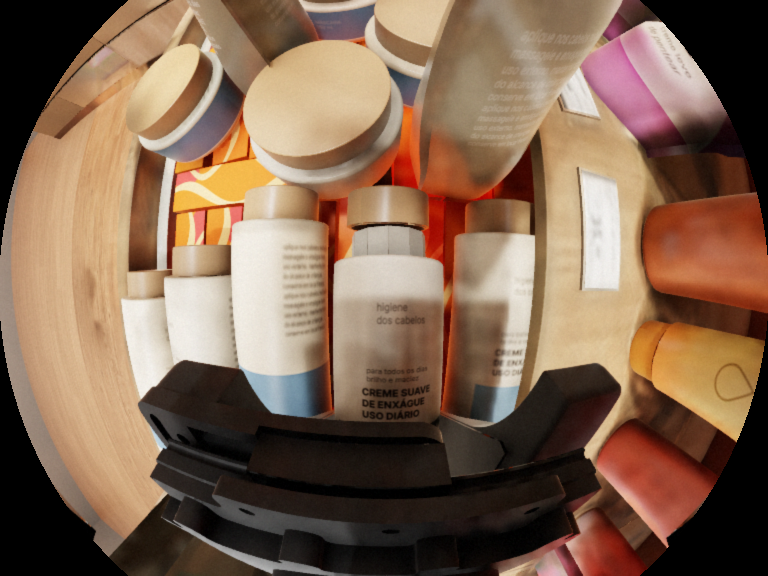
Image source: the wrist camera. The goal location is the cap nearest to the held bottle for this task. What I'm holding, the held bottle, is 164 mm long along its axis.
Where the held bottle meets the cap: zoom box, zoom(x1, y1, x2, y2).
zoom(240, 140, 570, 470)
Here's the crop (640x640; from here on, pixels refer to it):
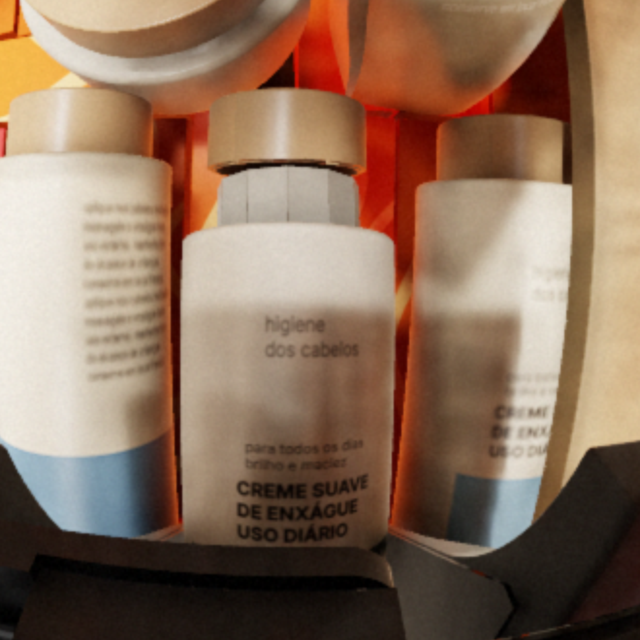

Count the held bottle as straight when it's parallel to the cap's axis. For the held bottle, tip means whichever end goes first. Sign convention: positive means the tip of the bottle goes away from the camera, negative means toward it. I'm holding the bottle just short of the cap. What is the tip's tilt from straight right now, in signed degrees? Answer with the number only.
10

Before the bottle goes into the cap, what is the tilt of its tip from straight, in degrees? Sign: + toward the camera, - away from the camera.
-10°

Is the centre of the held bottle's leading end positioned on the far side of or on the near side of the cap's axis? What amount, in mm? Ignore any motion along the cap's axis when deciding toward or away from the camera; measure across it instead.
Unclear from this view: somewhere between 6 mm to the near side and 14 mm to the far side. I'd look again from closer, or from another side.
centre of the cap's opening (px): (286, 172)
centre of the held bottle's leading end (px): (288, 186)
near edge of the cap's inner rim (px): (286, 162)
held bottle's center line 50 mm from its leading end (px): (287, 366)
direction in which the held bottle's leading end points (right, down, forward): [0.01, -1.00, 0.07]
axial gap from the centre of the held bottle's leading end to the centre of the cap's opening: 5 mm
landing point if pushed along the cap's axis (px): (288, 171)
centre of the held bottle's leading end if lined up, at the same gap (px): (286, 187)
